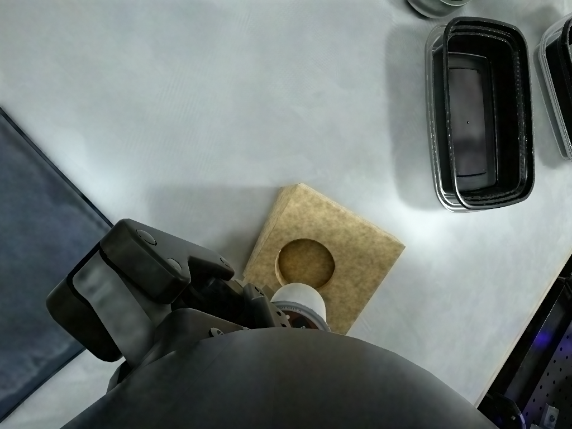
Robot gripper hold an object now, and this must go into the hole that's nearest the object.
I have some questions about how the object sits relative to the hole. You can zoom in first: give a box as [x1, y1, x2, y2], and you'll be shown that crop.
[220, 210, 400, 390]
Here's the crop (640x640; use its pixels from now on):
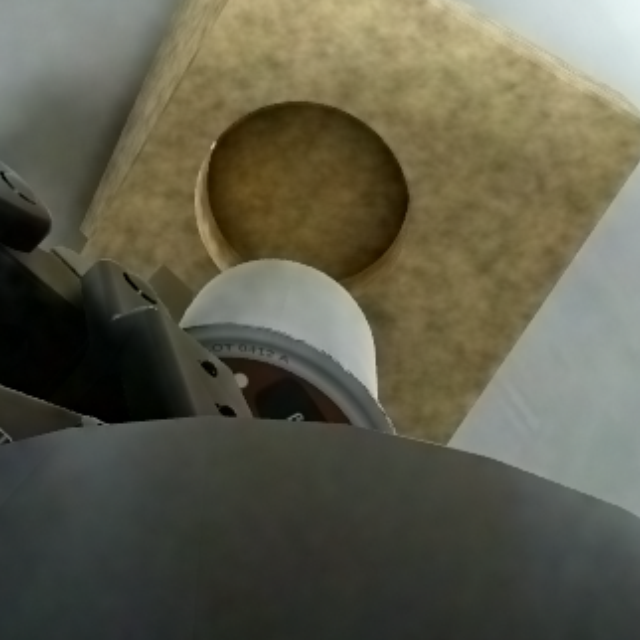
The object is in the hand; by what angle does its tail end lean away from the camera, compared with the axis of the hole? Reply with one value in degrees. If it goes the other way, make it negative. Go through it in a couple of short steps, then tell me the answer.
If it were straight, the object would be seen about 26° from end-on
It's seen about 27° from end-on
Its tail end leans 27 - 26 = 1° away from the camera, so its leading end points toward the camera
=> 1
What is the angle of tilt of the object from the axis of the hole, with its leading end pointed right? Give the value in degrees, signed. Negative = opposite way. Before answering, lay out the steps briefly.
Leading end at (277, 349)
20 mm back along its center line: (262, 402)
If it were straight, that would be at (264, 401)
The difference has a component of 1.8 px left
At about 5.85 px/mm, that's 1.8 / 5.85 = 0.3 mm
Its tail end leans asin(0.3 / 20) = 1° that way, so its leading end points right
=> 1
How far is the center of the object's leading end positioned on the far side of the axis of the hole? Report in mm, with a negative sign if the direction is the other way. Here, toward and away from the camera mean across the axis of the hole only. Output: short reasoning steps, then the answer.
Leading end at (277, 349), hole at (300, 207)
Gap along the axis ≈ 20.1 mm
Pushed straight in, it lands at (288, 307)
Its miss has a component of 99.4 px away from the camera
Scale that way ≈ 4.56 px/mm
Offset = 99.4 / 4.56 = 21.8 mm
=> 21.8
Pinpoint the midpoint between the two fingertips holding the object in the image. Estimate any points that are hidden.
(258, 442)
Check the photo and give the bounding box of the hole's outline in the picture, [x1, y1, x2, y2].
[194, 101, 410, 309]
